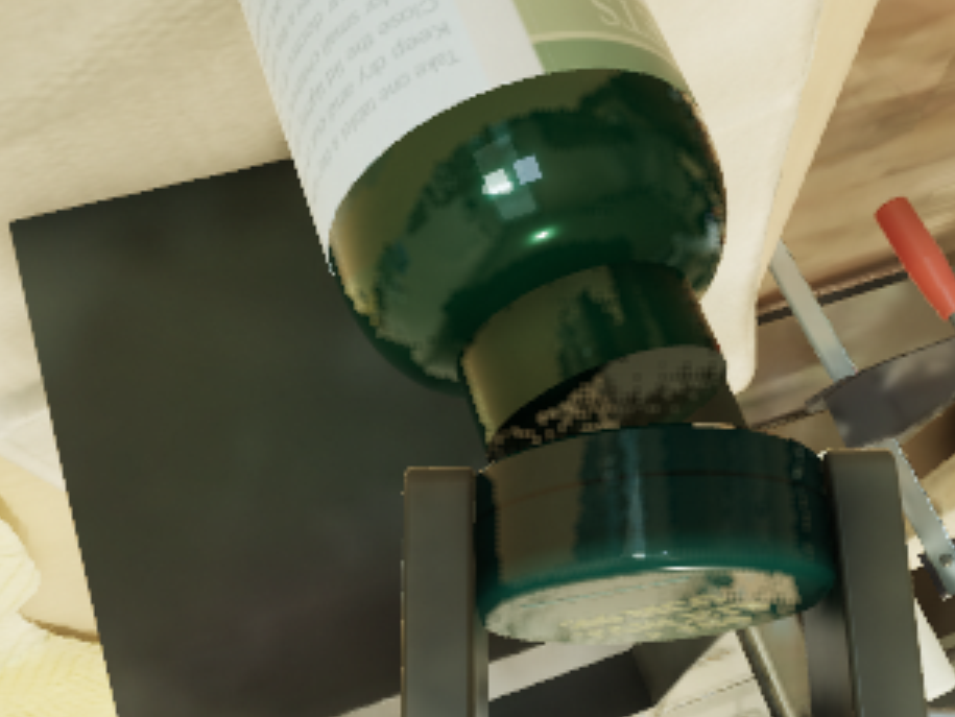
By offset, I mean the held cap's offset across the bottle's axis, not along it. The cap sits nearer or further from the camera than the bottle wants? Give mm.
Nearer, 4.1 mm.

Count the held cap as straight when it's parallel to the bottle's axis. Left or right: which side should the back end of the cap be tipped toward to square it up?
Right

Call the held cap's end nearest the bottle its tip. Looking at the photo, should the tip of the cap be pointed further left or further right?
It should be pointed further left.
